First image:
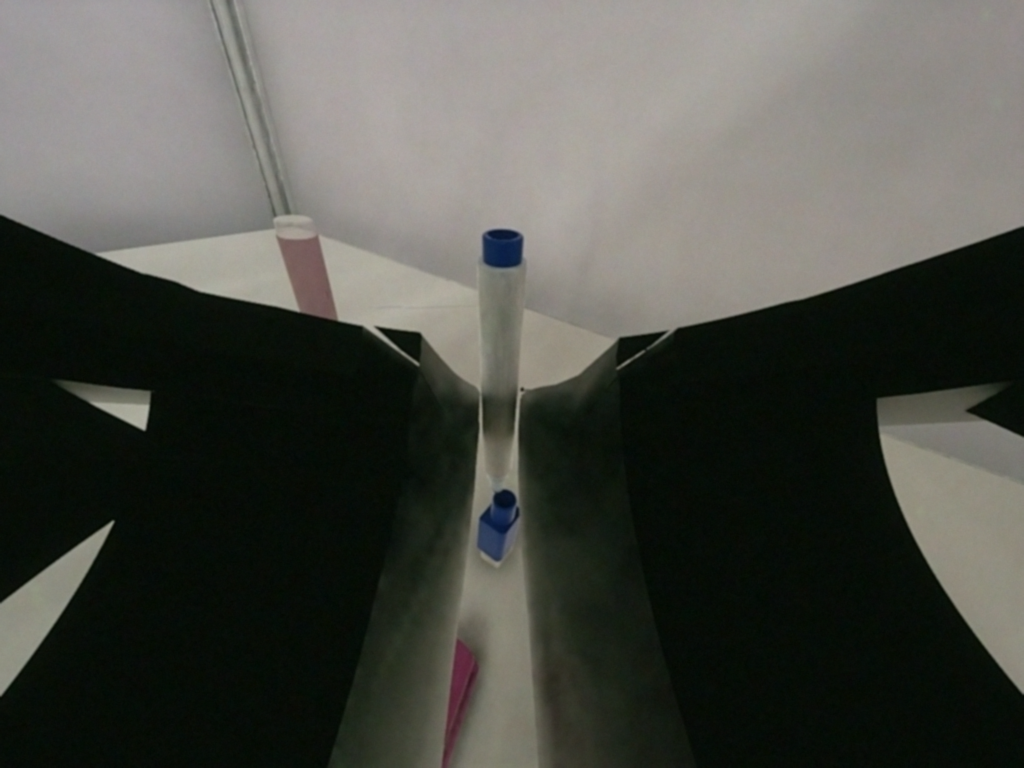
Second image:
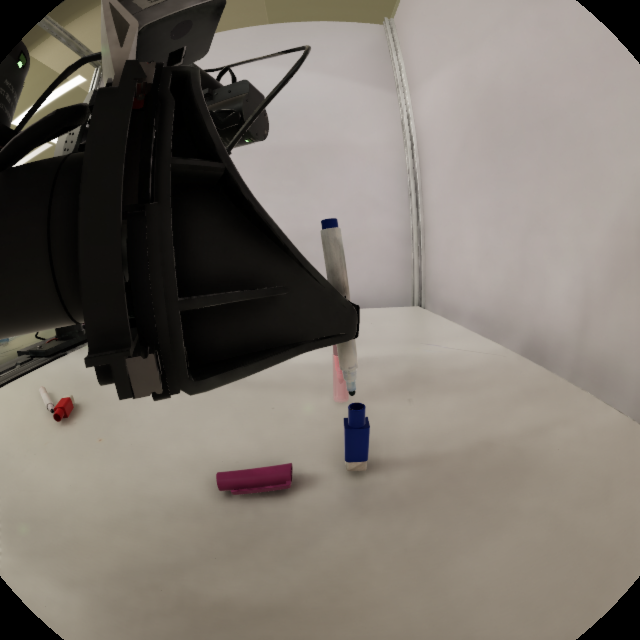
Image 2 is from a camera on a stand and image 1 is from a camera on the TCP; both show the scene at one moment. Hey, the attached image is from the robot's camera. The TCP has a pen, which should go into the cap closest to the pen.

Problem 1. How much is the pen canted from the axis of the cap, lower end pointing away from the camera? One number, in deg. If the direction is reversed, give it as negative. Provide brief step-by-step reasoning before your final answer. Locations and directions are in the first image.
Lower end at [497, 490]
50 mm back along its center line: [499, 386]
If it were straight, that would be at [512, 378]
The difference has a component of 9.7 px towards the camera
At about 2.36 px/mm, that's 9.7 / 2.36 = 4.1 mm
Its tail end leans asin(4.1 / 50) = 5° that way, so its lower end points away from the camera
=> 5
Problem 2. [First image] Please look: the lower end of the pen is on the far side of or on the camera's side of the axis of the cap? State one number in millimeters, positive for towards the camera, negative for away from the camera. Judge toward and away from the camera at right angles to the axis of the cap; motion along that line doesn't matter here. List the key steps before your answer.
The first image: lower end at [497, 490], cap at [504, 499]
The second image: lower end at [352, 395], cap at [356, 406]
Let g be the gap along the axis, d the offset away from the first image's camera, and s the offset to the right in the first image
s ≈ -3.1 mm
In the first image it looks 2.3 mm out along the axis: 0.55 g + 0.84 d + 0.02 s = 2.3
In the second image it looks 5.6 mm out along the axis: 0.87 g + 0.28 d - 0.41 s = 5.6
Solving: g = 5.2 mm, d = -0.6 mm
=> 0.6
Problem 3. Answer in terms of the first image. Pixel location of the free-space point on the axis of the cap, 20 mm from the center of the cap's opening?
[510, 464]
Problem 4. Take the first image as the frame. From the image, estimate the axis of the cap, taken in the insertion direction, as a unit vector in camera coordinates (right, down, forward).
[-0.11, 0.79, 0.61]
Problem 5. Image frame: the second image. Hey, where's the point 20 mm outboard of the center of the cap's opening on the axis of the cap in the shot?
[356, 370]
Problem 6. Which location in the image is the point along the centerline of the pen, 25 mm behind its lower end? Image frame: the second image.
[346, 349]
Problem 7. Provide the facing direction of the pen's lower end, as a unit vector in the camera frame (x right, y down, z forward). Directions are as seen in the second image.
[0.14, 0.97, 0.19]
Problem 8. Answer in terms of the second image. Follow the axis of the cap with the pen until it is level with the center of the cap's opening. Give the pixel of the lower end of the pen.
[352, 404]
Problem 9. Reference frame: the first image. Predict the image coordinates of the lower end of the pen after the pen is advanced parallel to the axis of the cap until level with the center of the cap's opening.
[496, 499]
